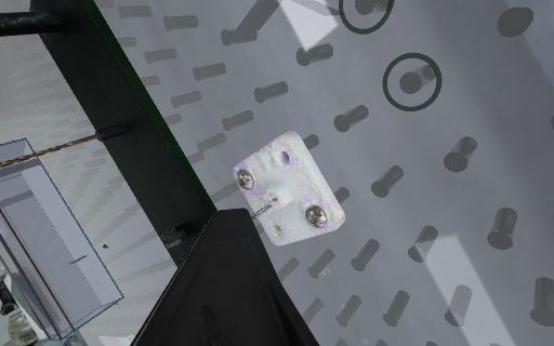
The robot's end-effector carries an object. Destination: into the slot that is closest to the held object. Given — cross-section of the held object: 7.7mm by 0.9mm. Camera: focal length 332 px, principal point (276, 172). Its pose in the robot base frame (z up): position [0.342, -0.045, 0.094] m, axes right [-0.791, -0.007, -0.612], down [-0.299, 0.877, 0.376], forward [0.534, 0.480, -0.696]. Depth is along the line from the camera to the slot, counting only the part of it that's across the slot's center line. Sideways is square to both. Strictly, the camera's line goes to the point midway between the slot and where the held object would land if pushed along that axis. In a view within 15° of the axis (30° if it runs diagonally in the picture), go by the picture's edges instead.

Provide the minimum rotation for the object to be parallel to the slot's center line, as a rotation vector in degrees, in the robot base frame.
[0, 0, 0]
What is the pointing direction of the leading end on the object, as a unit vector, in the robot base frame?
[0.00, 0.01, -1.00]
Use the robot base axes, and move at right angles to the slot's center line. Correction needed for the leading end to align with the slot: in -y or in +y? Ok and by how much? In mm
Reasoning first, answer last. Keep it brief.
Move down in the image ≈ -0.7 mm, along [-0.73, 0.68, 0.00]
Move away from the camera ≈ 0.0 mm, along [0.68, 0.73, 0.00]
y: -0.7 × 0.68 + 0.0 × 0.73 = -0.5 mm
=> -y, 0.5 mm
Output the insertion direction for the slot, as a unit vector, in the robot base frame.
[0.00, 0.00, -1.00]
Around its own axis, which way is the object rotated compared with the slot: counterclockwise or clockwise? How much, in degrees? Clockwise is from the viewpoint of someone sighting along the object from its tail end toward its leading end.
Clockwise, 3 deg
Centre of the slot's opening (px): (269, 203)
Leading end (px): (269, 205)
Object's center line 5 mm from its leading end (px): (261, 211)
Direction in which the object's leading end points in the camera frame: [0.61, -0.37, 0.70]
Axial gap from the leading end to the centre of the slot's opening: 0.9 mm
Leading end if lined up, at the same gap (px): (268, 204)
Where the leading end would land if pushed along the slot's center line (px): (270, 204)
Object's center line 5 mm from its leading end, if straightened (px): (261, 211)
